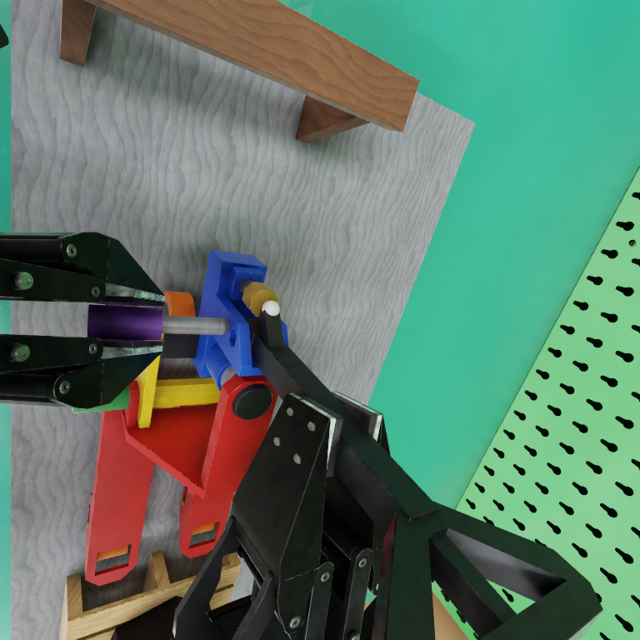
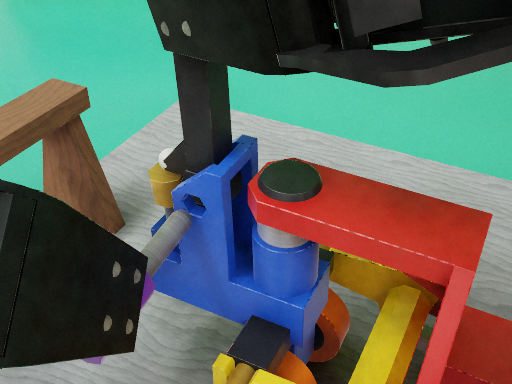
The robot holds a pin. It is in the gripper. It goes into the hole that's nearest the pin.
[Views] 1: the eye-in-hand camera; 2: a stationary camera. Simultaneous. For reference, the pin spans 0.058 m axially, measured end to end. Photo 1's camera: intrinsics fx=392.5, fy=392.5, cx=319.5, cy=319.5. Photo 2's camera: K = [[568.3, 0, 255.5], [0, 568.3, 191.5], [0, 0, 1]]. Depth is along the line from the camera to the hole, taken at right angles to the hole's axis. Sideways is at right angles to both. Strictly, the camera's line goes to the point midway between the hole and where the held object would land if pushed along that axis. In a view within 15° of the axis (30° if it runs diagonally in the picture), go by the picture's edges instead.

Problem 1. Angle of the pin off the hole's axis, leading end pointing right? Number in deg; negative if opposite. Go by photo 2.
-4
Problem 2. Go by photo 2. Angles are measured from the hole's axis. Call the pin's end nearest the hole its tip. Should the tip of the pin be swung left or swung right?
It should be swung right.
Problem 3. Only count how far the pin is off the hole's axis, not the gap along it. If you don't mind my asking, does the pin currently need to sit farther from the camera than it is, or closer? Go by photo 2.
closer
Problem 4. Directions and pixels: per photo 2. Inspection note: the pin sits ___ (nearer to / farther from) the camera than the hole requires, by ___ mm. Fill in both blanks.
Farther from, 5.7 mm
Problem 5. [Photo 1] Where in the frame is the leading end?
(227, 326)
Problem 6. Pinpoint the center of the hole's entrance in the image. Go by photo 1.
(232, 337)
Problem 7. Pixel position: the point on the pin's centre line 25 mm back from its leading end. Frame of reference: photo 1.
(173, 324)
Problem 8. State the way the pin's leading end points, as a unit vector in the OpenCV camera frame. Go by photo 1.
[0.87, 0.04, 0.49]
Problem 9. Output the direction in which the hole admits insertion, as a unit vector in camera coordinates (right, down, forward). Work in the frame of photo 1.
[0.83, 0.05, 0.55]
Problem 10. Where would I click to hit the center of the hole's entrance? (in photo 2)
(193, 205)
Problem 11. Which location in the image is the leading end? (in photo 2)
(184, 215)
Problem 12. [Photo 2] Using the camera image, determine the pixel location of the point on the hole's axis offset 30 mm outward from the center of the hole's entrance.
(141, 261)
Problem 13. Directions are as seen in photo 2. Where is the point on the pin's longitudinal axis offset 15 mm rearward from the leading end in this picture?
(161, 244)
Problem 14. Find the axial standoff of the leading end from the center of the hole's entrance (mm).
1.4
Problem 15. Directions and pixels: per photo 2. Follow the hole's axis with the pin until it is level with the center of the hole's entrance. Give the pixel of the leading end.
(187, 213)
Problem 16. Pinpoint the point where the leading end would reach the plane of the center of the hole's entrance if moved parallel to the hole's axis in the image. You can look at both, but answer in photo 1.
(230, 326)
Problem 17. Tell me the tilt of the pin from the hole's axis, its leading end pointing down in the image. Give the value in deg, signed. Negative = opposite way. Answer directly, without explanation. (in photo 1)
0
